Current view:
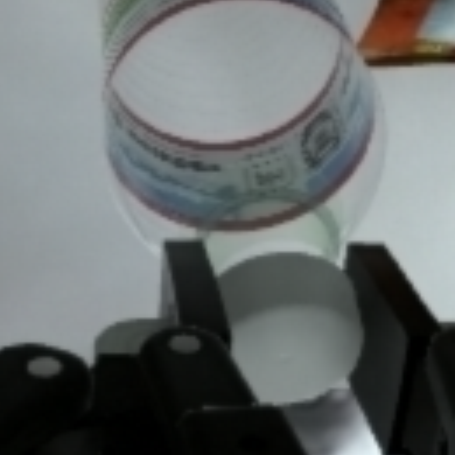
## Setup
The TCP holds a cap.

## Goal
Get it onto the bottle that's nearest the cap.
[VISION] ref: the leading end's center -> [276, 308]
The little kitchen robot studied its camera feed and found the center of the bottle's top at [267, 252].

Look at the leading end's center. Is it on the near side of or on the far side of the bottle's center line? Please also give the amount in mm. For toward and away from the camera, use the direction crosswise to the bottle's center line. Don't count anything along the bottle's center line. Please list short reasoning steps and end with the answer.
Leading end at [276, 308], bottle at [267, 252]
Gap along the axis ≈ 17.9 mm
Pushed straight on, it lands at [264, 242]
Its miss has a component of 10.0 px to the near side
Scale that way ≈ 4.06 px/mm
Offset = 10.0 / 4.06 = 2.5 mm
Final answer: Near side, 2.5 mm
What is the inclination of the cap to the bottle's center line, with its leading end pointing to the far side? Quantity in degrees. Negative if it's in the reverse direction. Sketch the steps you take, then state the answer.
Leading end at [276, 308]
10 mm back along its center line: [284, 353]
If it were straight, that would be at [284, 350]
The difference has a component of 3.3 px to the far side
At about 4.13 px/mm, that's 3.3 / 4.13 = 0.8 mm
Its back end leans asin(0.8 / 10) = 5° that way, so its leading end points to the near side
Final answer: -5
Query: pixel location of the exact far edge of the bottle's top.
[277, 305]
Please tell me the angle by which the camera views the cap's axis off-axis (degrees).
49 degrees
